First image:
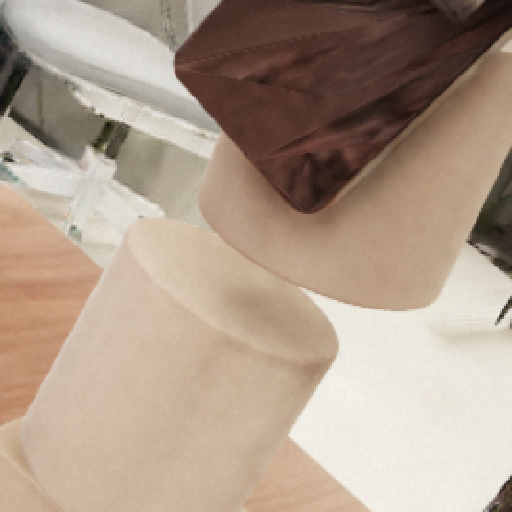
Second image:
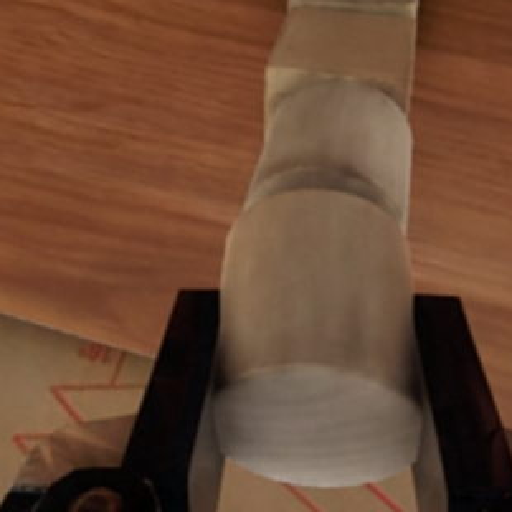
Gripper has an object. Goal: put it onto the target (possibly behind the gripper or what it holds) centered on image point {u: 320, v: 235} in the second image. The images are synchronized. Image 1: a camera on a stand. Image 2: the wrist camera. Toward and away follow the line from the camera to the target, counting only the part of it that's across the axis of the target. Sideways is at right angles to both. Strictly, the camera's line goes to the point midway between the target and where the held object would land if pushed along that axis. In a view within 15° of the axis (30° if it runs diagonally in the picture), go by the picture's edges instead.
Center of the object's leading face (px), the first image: (316, 240)
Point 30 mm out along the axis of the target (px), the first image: (365, 64)
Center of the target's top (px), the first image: (234, 282)
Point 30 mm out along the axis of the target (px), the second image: (290, 379)
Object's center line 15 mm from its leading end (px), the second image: (316, 334)
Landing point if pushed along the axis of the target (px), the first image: (272, 312)
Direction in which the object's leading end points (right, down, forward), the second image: [0.09, -0.60, 0.80]
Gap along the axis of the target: 10.1 mm
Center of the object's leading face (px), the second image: (316, 252)

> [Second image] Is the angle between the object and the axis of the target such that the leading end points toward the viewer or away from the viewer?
Toward

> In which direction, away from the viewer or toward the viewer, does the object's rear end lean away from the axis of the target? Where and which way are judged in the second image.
Away

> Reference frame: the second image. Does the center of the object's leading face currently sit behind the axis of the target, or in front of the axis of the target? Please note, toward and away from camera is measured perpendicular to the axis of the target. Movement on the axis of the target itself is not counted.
In front

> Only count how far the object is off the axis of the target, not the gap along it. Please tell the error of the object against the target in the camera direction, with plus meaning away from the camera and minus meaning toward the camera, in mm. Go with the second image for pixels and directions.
-5.7 mm
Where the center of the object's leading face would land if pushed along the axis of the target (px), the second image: (325, 211)

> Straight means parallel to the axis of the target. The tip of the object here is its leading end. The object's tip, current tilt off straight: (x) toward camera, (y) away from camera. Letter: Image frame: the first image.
y
